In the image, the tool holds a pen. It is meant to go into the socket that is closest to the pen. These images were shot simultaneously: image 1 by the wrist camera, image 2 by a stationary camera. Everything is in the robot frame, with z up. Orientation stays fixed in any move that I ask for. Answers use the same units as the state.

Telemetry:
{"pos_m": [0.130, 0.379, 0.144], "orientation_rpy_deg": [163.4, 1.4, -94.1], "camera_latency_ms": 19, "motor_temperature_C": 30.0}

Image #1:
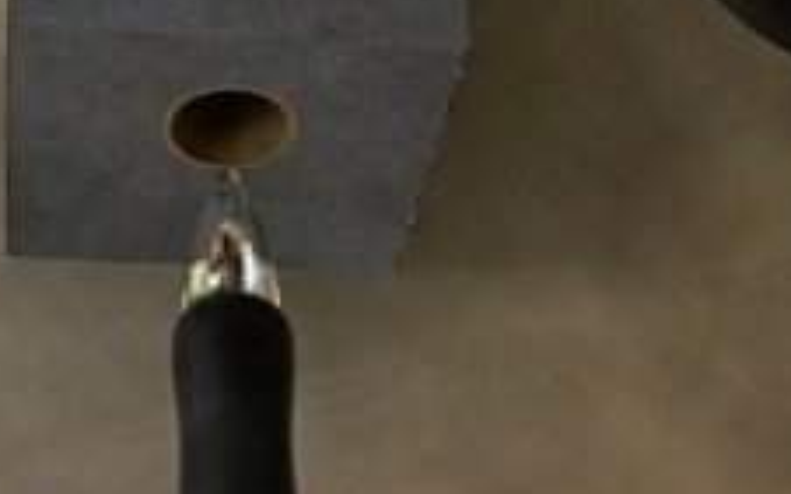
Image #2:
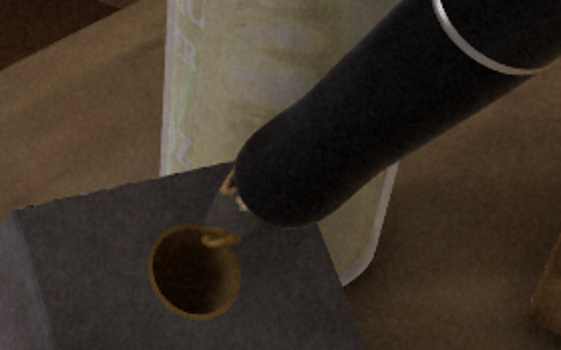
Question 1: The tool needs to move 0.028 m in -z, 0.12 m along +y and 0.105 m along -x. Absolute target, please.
[0.025, 0.499, 0.116]
